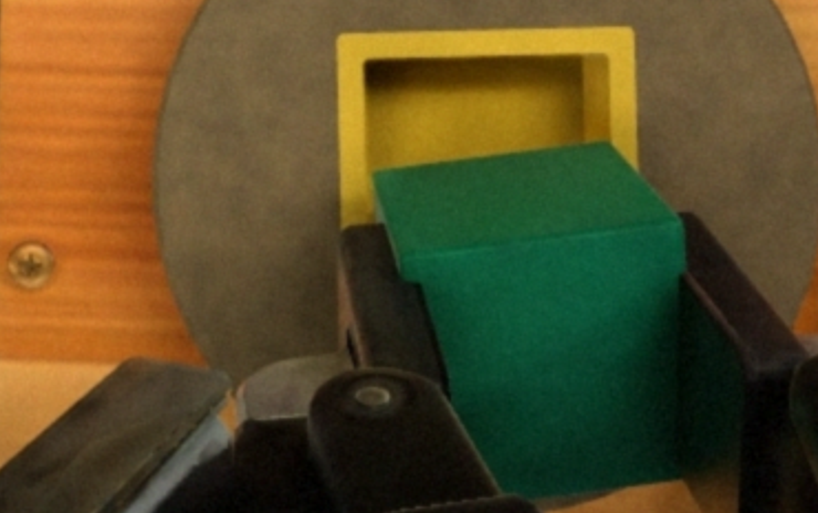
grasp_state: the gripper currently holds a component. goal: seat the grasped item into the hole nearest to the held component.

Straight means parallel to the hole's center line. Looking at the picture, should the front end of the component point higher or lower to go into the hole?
lower
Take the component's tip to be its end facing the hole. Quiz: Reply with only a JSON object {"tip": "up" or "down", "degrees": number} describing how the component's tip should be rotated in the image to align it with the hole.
{"tip": "down", "degrees": 13}
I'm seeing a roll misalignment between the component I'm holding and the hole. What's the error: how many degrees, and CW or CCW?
6° CCW
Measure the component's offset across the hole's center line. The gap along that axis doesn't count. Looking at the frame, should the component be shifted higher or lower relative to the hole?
Higher
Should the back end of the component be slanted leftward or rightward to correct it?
It should be slanted leftward.
